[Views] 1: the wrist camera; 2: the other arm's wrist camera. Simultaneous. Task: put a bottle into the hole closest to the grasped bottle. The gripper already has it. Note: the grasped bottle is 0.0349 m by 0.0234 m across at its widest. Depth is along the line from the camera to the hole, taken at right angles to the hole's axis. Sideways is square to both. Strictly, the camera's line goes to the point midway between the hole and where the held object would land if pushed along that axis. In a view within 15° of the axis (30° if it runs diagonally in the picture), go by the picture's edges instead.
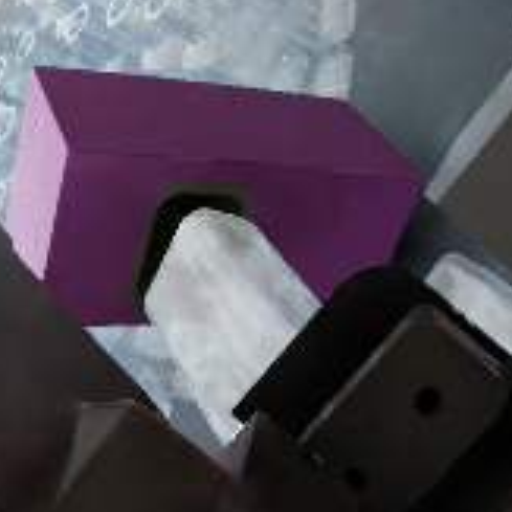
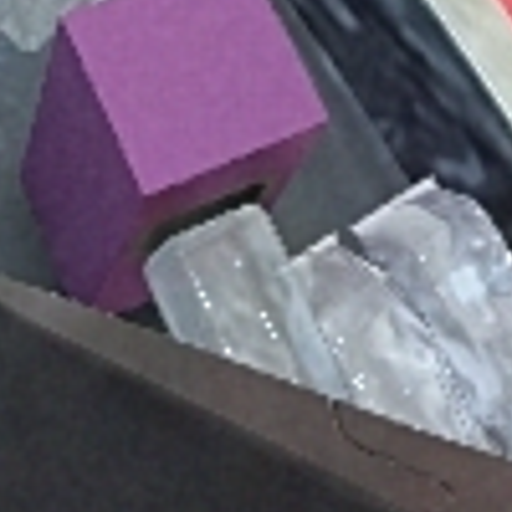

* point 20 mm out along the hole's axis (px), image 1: [214, 297]
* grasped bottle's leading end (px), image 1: [196, 265]
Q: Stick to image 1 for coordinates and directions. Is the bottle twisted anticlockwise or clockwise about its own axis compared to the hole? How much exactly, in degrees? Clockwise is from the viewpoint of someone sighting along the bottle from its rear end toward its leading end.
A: clockwise, 13°
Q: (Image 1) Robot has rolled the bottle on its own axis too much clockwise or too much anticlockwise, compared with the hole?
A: clockwise
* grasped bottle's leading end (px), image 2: [200, 234]
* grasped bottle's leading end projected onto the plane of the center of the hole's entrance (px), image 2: [195, 223]
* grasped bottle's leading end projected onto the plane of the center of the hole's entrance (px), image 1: [192, 258]
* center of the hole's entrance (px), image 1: [189, 251]
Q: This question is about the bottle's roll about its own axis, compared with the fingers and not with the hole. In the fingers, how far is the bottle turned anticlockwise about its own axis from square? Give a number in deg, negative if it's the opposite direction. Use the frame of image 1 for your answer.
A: +14
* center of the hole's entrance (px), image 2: [203, 218]
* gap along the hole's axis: 3.1 mm
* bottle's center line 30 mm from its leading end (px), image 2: [248, 336]
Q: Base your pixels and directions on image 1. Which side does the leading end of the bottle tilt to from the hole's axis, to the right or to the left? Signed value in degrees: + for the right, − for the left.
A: -4
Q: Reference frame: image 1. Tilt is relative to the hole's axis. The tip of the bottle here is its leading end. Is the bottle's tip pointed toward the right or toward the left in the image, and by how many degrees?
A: Toward the left, 4°
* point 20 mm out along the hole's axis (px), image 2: [233, 287]
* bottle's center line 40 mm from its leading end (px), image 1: [260, 356]
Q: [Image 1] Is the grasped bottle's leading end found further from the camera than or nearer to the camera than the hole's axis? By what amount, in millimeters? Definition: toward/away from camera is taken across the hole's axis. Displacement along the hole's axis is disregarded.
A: further, 2.8 mm
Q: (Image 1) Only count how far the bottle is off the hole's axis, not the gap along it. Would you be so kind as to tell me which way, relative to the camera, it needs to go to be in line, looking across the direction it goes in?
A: Toward the camera
